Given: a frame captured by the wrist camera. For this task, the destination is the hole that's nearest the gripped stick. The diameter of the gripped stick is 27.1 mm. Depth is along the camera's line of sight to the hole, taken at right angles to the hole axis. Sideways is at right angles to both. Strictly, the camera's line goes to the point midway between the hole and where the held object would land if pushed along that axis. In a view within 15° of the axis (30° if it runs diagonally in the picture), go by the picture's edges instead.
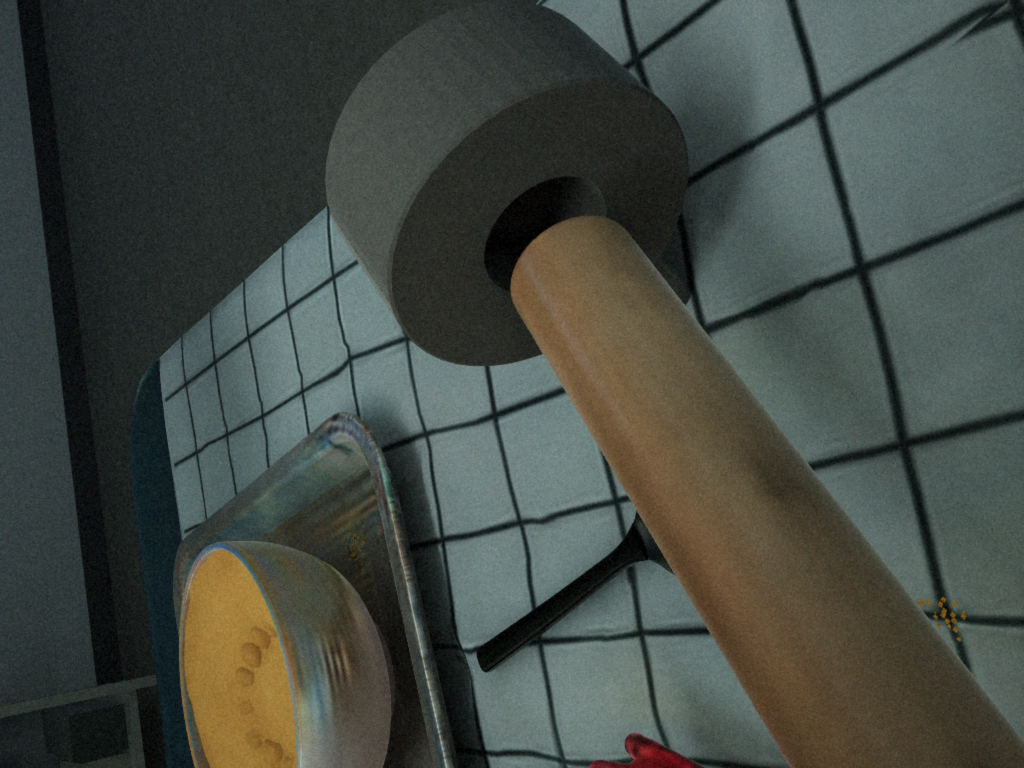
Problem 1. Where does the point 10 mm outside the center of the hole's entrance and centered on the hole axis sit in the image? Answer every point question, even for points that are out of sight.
(569, 264)
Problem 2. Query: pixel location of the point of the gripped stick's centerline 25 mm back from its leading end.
(623, 347)
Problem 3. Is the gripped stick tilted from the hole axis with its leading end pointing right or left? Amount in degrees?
4° right
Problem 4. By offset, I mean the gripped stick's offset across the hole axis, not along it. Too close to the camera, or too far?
Too close.
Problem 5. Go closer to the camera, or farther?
Farther.
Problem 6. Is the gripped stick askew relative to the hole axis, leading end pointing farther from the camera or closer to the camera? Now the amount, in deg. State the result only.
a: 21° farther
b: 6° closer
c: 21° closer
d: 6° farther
d
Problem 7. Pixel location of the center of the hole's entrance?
(546, 237)
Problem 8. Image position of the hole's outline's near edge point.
(514, 199)
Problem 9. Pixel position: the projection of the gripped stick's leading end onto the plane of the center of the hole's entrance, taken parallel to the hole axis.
(535, 228)
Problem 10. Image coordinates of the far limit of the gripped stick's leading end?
(600, 304)
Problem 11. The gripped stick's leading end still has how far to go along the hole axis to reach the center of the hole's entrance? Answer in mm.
14.8 mm
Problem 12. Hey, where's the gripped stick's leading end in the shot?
(570, 269)
